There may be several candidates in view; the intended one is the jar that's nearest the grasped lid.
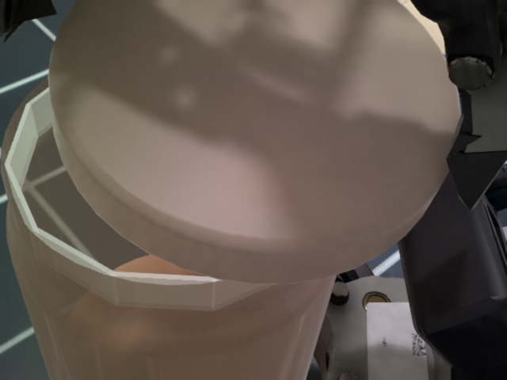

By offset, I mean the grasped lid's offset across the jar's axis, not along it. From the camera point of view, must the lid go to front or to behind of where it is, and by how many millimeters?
To behind, 2.2 mm
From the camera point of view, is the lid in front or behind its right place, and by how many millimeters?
In front, 2.2 mm
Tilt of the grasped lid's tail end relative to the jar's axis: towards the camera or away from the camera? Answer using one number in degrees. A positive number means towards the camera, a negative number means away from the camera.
8
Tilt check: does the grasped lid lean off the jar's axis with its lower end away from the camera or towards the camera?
away
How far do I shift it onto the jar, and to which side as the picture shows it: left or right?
19.7 mm to the left
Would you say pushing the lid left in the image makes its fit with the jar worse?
No
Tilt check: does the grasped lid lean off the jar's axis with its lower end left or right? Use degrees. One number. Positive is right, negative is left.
-4
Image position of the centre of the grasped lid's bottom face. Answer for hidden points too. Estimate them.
(253, 112)
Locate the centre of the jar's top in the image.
(182, 144)
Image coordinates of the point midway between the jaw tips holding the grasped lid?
(251, 119)
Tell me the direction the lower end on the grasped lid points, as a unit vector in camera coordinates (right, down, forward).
[-0.15, 0.55, 0.82]
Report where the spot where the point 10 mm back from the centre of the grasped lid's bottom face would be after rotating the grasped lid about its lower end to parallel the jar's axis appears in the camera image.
(256, 84)
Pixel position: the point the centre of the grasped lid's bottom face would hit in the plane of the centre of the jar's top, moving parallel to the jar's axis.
(248, 153)
